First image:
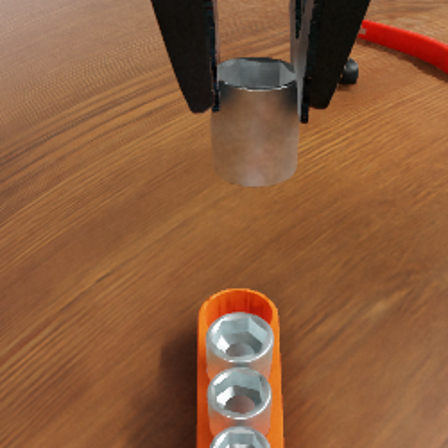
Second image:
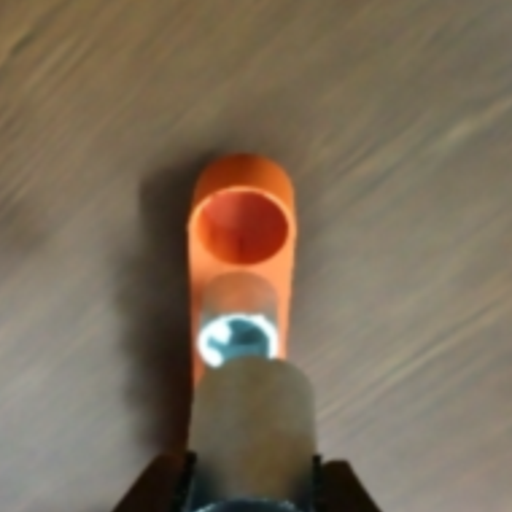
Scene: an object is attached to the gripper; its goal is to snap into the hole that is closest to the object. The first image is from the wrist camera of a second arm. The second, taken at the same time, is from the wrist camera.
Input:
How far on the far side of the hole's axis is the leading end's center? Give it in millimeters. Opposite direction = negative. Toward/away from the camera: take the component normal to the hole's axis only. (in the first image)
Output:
2

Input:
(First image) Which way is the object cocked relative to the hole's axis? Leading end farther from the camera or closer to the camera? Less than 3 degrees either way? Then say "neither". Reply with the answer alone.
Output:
neither
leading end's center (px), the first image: (254, 166)
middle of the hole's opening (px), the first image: (238, 313)
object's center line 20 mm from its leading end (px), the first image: (257, 74)
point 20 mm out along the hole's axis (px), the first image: (237, 250)
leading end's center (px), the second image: (254, 395)
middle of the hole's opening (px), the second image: (241, 229)
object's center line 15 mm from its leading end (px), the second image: (252, 496)
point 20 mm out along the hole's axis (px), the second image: (237, 306)
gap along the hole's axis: 40 mm
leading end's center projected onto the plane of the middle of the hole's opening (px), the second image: (259, 218)
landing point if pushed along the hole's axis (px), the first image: (250, 306)
